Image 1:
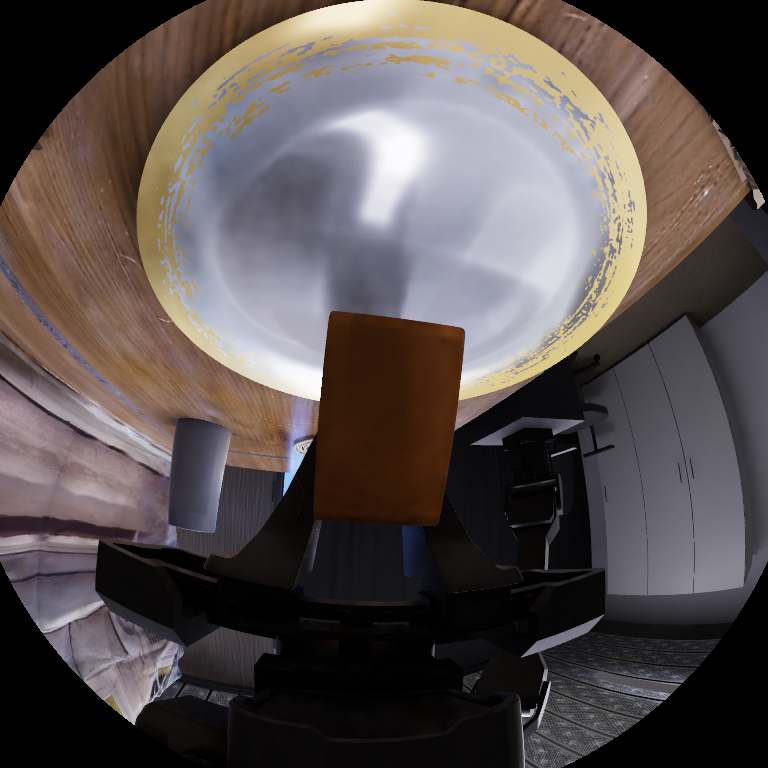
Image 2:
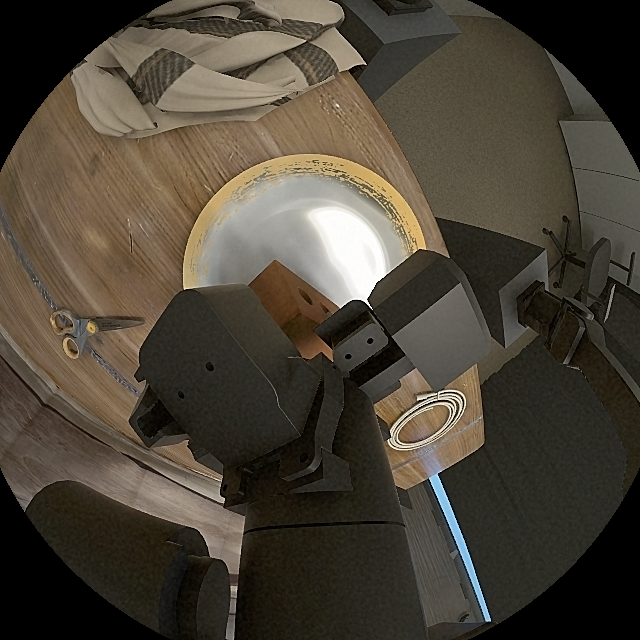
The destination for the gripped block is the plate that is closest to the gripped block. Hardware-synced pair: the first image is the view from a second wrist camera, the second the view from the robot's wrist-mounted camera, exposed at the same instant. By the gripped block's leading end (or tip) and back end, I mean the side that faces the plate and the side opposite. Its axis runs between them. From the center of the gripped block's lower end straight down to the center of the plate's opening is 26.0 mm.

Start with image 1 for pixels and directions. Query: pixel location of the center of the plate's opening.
x=396, y=309

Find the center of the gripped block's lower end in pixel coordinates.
x=381, y=338

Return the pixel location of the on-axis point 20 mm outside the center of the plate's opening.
x=398, y=342

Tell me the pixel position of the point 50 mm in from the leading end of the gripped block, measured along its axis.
x=368, y=458

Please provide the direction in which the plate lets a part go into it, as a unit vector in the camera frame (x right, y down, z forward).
[-0.01, -0.90, 0.44]

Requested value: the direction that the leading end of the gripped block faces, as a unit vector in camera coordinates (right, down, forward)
[0.11, -0.99, -0.04]

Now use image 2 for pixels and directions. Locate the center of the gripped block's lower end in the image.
x=297, y=298

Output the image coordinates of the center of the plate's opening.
x=310, y=289

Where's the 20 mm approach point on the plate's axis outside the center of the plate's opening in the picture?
x=313, y=297

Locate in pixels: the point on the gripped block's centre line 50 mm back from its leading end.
x=320, y=344

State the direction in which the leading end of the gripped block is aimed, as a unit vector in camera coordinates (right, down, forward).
[-0.40, -0.74, 0.54]

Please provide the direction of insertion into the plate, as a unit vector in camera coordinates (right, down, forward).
[-0.14, -0.47, 0.87]

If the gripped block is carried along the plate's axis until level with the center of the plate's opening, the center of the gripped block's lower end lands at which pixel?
x=296, y=288

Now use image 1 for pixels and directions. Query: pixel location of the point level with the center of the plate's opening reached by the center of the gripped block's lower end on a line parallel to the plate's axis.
x=381, y=292

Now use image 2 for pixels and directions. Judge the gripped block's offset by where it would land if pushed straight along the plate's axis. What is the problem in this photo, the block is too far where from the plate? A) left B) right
A

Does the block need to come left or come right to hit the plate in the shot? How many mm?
Right, 13.4 mm

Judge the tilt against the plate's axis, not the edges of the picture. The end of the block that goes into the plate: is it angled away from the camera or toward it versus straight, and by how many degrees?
Toward the camera, 27°

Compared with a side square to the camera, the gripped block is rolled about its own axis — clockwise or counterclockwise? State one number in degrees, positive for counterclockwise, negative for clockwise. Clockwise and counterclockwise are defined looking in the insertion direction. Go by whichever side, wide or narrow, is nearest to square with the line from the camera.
21

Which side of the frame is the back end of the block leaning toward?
Right

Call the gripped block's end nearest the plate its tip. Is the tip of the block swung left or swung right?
It's swung left.

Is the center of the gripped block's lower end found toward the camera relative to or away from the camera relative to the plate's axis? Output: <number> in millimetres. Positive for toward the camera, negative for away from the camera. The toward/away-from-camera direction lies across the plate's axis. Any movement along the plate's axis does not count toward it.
4.8

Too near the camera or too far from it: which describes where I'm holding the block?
Too near the camera.
